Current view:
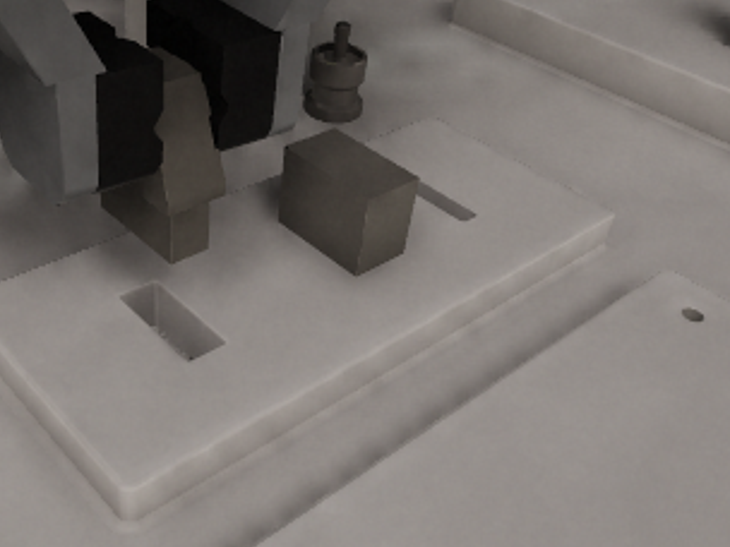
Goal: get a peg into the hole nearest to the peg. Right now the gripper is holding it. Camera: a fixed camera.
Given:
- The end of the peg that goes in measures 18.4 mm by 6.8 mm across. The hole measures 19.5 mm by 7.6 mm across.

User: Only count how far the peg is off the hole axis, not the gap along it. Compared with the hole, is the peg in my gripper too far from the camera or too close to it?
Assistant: It's too far from the camera.
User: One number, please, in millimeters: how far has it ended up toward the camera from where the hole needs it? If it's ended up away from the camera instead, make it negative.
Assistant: -3 mm
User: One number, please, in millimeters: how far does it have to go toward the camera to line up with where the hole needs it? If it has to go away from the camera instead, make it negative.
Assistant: +3 mm
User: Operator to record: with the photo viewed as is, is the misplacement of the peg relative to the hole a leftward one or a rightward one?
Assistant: Leftward
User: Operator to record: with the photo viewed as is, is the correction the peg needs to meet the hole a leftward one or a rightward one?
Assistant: Rightward
